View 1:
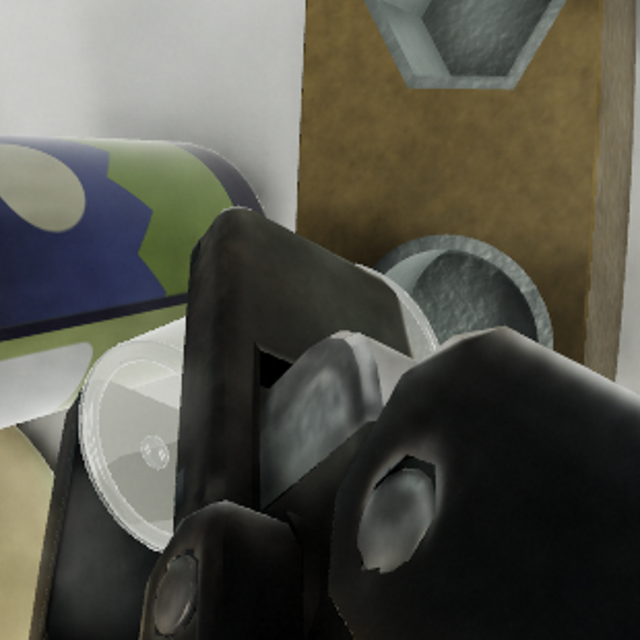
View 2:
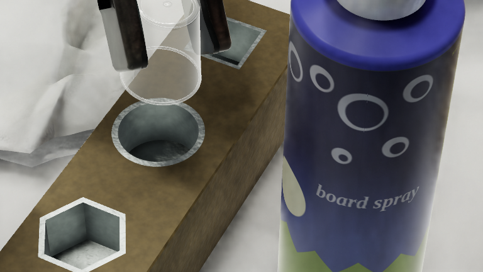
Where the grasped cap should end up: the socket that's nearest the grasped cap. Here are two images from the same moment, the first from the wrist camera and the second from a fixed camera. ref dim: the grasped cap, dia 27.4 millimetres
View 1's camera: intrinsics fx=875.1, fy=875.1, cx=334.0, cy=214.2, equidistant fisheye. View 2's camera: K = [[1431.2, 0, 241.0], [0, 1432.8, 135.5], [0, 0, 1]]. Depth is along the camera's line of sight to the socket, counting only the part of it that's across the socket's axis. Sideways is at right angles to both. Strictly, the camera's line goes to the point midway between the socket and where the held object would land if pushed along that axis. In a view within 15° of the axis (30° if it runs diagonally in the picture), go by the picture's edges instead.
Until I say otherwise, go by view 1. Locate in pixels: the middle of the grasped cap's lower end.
[342, 374]
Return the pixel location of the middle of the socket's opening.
[446, 344]
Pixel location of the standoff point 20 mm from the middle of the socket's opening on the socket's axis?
[394, 370]
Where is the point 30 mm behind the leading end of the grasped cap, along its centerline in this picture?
[174, 444]
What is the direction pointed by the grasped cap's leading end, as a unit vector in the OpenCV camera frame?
[0.53, -0.07, 0.85]
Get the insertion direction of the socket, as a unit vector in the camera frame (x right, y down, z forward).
[0.45, -0.04, 0.89]
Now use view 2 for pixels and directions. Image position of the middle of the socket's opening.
[158, 131]
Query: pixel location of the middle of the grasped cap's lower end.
[160, 76]
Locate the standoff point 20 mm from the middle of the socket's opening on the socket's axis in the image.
[156, 91]
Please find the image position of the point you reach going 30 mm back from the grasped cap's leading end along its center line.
[166, 10]
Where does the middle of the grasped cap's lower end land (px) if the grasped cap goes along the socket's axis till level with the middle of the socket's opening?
[163, 136]
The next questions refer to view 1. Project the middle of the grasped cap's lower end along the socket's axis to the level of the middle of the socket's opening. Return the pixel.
[429, 334]
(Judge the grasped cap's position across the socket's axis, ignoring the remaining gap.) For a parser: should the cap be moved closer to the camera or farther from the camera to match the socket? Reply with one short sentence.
It should be moved closer to the camera.
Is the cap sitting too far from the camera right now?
Yes
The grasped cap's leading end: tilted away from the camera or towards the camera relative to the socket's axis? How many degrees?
towards, 6 degrees
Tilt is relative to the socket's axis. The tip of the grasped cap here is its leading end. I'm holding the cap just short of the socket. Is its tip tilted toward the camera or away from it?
Toward the camera.
